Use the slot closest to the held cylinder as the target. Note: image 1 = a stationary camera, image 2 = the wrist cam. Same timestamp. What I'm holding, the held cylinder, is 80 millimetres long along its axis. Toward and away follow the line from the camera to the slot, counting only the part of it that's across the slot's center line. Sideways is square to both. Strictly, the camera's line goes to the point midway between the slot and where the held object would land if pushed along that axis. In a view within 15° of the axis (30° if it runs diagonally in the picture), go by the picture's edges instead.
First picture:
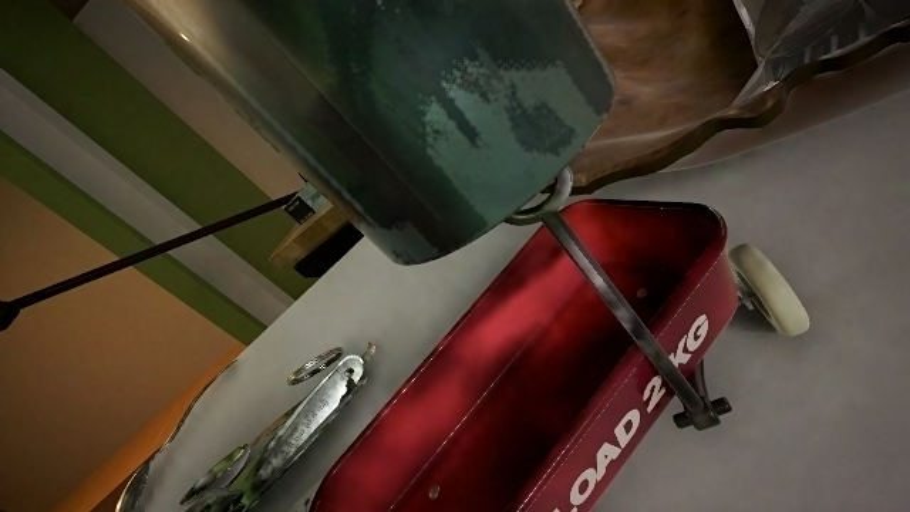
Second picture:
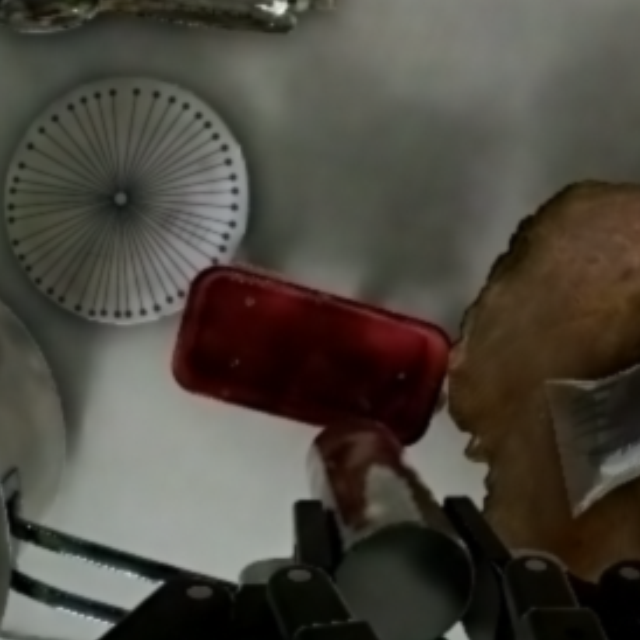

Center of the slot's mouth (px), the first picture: (488, 376)
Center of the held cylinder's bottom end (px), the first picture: (490, 166)
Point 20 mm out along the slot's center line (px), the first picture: (419, 314)
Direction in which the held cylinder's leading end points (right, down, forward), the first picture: [0.64, 0.67, 0.38]
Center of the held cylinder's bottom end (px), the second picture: (355, 465)
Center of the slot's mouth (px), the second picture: (313, 359)
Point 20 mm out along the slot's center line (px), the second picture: (317, 370)
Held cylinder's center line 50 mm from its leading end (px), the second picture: (380, 531)
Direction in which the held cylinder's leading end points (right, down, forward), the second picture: [-0.01, -0.24, 0.97]
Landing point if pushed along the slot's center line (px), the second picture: (343, 431)
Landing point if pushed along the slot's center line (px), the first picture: (636, 346)
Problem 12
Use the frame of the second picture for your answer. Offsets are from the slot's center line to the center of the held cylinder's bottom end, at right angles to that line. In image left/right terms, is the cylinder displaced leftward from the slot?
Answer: No
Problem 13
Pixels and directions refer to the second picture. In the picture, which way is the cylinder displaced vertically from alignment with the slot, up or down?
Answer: Down
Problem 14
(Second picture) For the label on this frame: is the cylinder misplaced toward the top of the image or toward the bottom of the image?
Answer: Bottom
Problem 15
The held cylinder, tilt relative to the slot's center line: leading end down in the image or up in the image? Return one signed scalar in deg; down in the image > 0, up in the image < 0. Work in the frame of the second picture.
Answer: 0.4
